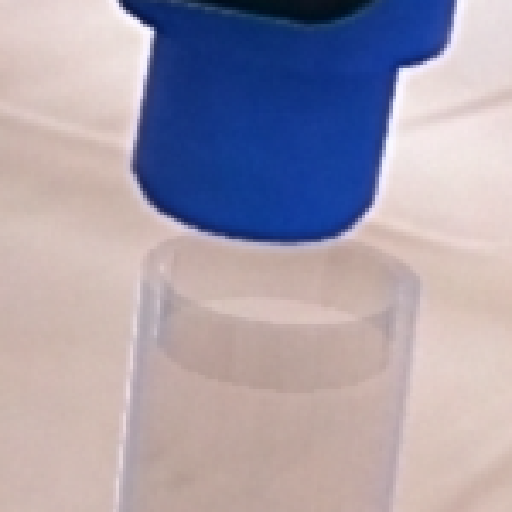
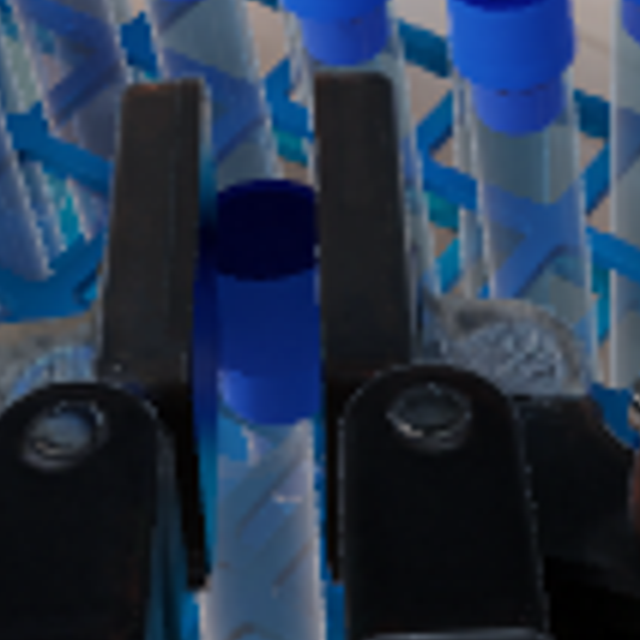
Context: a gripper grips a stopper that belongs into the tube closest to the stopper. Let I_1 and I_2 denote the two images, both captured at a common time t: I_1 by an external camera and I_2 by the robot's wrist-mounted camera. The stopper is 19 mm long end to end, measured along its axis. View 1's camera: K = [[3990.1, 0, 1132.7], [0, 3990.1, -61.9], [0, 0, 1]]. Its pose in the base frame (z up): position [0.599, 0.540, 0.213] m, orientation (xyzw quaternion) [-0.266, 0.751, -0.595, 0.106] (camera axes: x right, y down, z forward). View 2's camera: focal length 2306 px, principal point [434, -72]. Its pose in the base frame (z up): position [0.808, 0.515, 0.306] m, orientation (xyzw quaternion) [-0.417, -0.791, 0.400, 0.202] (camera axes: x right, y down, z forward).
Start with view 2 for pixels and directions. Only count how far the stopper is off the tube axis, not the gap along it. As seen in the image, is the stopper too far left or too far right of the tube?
Too far right
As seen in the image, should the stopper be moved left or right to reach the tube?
Left
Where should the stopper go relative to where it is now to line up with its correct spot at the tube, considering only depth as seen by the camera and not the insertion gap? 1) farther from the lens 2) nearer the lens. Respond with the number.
1
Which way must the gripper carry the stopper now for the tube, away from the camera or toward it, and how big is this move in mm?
Away from the camera, 1.7 mm.
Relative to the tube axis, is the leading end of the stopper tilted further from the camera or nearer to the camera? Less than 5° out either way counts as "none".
none
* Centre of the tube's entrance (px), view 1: [282, 279]
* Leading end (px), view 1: [250, 202]
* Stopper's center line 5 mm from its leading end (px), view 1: [270, 88]
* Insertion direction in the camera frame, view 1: [-0.16, 0.95, 0.27]
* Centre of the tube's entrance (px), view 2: [242, 415]
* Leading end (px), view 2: [278, 390]
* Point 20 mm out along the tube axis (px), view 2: [227, 256]
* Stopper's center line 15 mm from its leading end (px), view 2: [268, 261]
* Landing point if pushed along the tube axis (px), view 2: [281, 425]
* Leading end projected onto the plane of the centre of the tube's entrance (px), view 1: [239, 306]
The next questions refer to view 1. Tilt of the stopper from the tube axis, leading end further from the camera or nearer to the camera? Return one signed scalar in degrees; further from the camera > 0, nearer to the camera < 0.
0
